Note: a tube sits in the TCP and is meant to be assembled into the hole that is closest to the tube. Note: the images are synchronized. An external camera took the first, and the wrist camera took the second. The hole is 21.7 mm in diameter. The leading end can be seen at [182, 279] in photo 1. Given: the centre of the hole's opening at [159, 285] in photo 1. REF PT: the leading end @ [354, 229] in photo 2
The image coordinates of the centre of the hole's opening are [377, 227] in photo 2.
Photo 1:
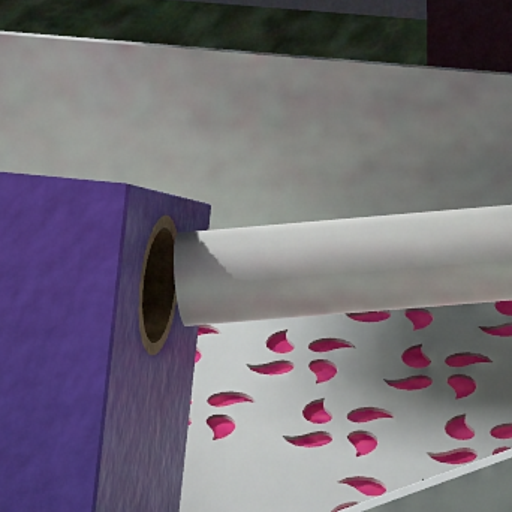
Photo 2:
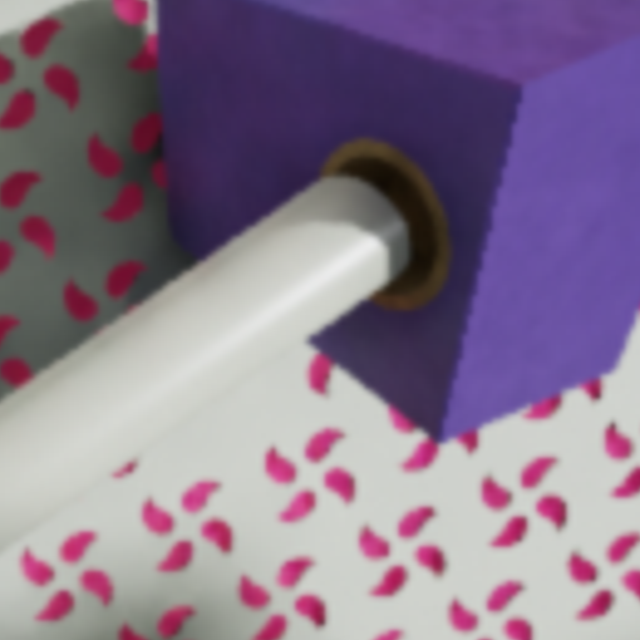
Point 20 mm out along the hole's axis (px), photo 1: [262, 295]
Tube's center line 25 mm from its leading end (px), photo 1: [314, 268]
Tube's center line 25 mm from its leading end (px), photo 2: [215, 326]
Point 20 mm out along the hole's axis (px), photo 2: [251, 281]
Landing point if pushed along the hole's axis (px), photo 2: [387, 215]
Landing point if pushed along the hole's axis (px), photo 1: [156, 276]
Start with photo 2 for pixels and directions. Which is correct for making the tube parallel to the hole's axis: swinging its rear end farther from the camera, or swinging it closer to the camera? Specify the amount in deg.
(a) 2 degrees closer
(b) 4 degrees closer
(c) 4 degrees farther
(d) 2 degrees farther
c
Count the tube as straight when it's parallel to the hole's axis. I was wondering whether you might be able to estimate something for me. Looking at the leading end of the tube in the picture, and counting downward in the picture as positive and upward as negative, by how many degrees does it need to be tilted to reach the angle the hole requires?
+11°
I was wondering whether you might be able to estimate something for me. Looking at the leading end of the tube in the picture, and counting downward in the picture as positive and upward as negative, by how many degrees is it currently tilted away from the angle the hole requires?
-11°
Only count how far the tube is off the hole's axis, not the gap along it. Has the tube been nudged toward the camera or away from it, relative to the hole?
Toward it
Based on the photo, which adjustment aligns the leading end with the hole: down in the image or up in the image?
Down
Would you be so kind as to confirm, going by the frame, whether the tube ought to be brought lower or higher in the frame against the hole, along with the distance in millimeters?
Lower, 1 mm
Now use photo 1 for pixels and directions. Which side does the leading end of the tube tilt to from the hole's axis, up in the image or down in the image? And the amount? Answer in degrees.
10 degrees down
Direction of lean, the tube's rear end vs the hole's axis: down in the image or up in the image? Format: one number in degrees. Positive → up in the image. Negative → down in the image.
10
